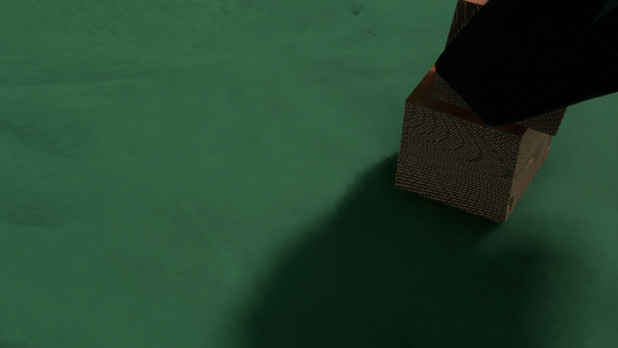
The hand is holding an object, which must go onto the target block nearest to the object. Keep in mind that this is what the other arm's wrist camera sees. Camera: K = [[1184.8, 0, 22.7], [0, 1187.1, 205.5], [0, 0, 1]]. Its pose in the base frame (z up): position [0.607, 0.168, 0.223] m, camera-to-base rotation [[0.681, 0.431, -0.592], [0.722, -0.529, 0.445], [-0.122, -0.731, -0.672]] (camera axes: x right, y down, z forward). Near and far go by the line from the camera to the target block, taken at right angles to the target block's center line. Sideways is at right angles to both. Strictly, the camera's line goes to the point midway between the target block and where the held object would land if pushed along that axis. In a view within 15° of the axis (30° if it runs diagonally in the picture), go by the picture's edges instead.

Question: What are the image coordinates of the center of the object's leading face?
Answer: (508, 81)
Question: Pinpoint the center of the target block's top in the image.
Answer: (486, 84)
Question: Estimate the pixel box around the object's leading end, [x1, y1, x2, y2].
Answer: [430, 30, 584, 137]
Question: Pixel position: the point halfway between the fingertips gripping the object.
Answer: (497, 46)
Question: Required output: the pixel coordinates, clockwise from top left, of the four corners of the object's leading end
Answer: (466, 30), (584, 64), (555, 137), (430, 98)
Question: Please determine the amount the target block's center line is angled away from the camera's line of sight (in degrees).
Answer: 53
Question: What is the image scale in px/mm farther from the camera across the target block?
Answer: 2.4
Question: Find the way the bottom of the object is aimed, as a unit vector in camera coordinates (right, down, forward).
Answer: [0.04, 0.70, 0.71]
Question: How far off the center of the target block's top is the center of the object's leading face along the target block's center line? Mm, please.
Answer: 4.6 mm
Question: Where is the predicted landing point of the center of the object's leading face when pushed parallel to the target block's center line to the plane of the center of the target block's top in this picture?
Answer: (505, 96)
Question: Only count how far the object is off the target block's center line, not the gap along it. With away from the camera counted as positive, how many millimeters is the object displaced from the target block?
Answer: -3.8 mm
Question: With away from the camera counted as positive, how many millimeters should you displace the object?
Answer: 3.8 mm
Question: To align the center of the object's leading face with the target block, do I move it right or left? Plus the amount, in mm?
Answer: 5.0 mm left
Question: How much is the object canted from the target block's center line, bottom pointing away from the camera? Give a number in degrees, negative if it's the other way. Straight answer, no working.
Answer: +1
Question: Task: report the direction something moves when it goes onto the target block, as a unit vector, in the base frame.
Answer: [0.00, 0.00, -1.00]
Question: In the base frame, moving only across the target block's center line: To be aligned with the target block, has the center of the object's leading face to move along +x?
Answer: No
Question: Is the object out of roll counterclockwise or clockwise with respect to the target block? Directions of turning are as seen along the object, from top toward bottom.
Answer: Counterclockwise
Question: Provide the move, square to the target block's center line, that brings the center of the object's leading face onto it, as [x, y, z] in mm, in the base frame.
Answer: [-6.1, 1.3, 0.0]
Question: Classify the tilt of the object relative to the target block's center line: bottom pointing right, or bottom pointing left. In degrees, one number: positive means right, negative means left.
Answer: -6
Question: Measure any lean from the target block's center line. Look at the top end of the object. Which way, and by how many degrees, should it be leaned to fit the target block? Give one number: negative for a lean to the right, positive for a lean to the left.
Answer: +6°
